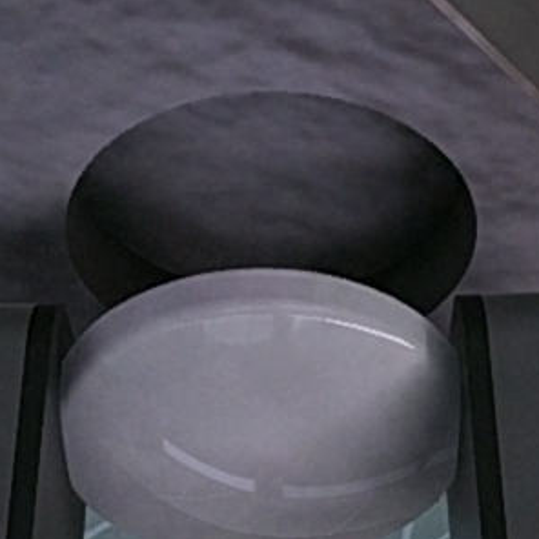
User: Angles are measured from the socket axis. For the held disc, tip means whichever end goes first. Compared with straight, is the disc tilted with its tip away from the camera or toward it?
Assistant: It's tilted with its tip away from the camera.
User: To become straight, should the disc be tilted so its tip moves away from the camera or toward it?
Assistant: It should be tilted so its tip moves toward the camera.
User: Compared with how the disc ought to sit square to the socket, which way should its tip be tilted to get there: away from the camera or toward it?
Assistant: Toward it
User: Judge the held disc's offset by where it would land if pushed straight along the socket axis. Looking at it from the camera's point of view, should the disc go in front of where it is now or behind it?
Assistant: front
